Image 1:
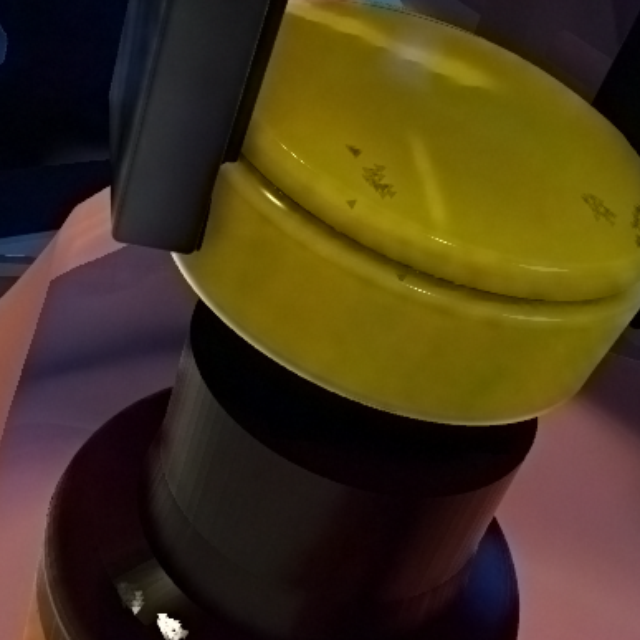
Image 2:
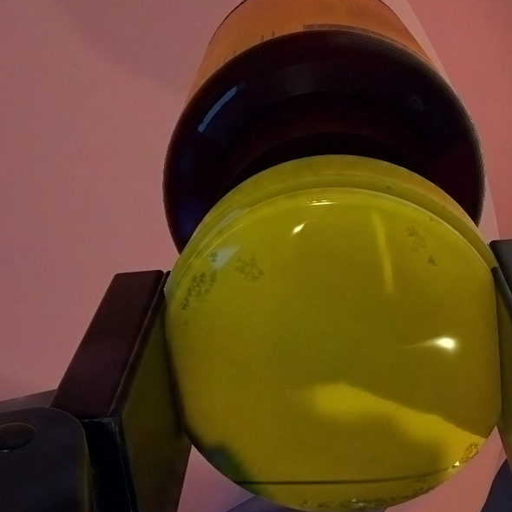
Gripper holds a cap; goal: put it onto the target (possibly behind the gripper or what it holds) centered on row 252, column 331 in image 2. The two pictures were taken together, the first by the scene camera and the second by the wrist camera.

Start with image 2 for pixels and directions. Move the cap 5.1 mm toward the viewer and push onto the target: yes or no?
No. Tilt the cap's tail end 3° to the right, pivoting on its leading end. Then make that move, and guide it straight on.
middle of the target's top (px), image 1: [369, 360]
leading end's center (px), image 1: [387, 257]
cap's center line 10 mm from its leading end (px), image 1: [431, 162]
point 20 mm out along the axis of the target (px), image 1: [446, 167]
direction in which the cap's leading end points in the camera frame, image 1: [-0.35, 0.74, 0.57]
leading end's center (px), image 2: [336, 313]
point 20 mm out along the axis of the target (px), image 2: [339, 316]
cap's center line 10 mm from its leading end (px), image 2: [335, 347]
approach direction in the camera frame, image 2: [0.00, -0.35, 0.94]
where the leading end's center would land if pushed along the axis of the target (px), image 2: [333, 289]
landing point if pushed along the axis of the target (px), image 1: [361, 323]
